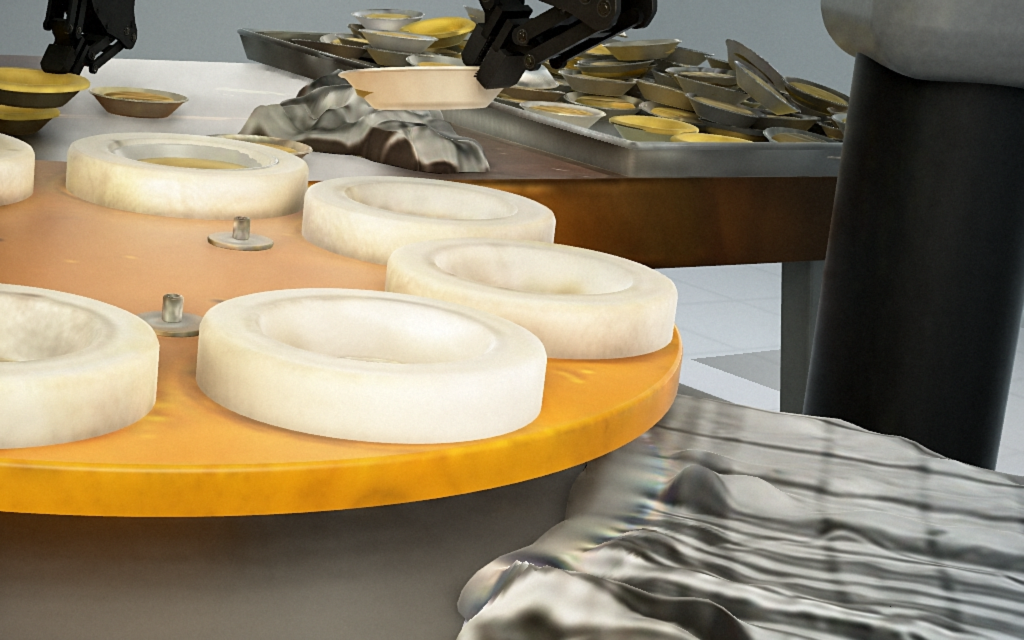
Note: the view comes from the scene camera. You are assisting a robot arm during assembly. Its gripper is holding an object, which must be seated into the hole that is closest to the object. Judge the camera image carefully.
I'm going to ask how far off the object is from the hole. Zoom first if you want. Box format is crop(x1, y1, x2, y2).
crop(260, 0, 560, 300)
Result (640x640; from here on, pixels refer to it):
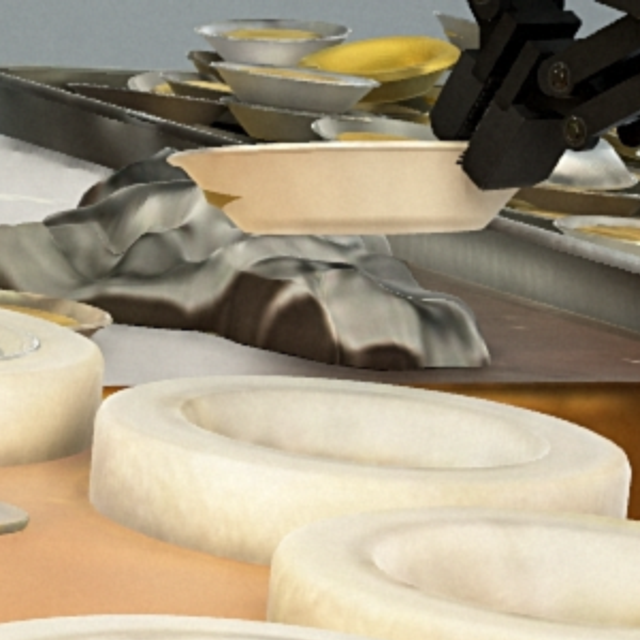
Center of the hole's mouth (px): x=365, y=430
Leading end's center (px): x=363, y=230
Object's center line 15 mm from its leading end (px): x=362, y=152
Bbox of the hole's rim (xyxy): [186, 395, 544, 467]
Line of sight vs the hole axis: 80 degrees
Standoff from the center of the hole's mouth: 37.5 mm
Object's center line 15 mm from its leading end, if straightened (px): x=371, y=153
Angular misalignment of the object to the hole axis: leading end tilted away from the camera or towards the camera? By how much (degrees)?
Towards, 9 degrees
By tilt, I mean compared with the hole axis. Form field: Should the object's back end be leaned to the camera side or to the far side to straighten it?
The back end should be leaned 9° to the camera side.
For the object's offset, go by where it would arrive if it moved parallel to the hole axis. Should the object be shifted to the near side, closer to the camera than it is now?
Yes
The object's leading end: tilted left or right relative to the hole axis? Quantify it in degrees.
Right, 7 degrees
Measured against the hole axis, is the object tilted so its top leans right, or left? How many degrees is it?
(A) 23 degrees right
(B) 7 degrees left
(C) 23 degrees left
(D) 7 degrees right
B
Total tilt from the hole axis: 11 degrees
